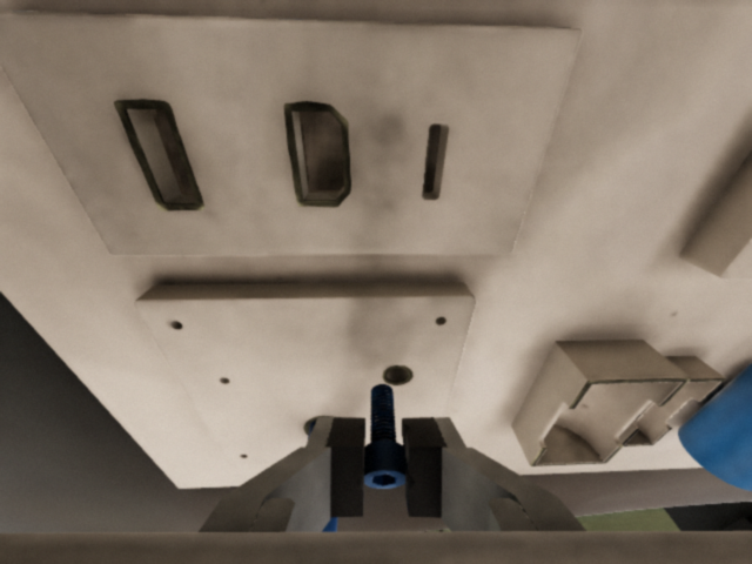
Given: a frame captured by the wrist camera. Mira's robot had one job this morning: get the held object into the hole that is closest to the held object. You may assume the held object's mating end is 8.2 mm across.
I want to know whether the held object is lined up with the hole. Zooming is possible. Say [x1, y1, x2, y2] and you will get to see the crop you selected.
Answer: [270, 350, 430, 510]
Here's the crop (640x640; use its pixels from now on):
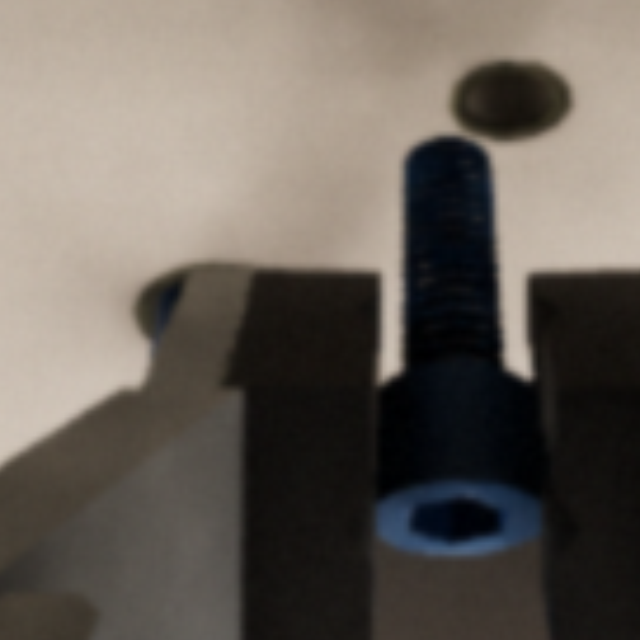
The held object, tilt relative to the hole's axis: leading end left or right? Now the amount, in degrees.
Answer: 2° right
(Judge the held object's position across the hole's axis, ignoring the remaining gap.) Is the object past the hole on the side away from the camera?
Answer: No
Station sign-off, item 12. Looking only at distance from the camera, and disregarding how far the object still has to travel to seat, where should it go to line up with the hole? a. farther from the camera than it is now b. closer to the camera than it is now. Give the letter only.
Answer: a
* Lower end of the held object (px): [447, 163]
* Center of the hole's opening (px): [510, 102]
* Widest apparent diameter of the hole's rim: 88 px
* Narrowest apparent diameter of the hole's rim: 57 px
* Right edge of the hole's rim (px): [554, 98]
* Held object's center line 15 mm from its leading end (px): [453, 331]
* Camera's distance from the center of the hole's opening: 11.5 cm
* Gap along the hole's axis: 9.4 mm
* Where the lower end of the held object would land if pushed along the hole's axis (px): [442, 80]
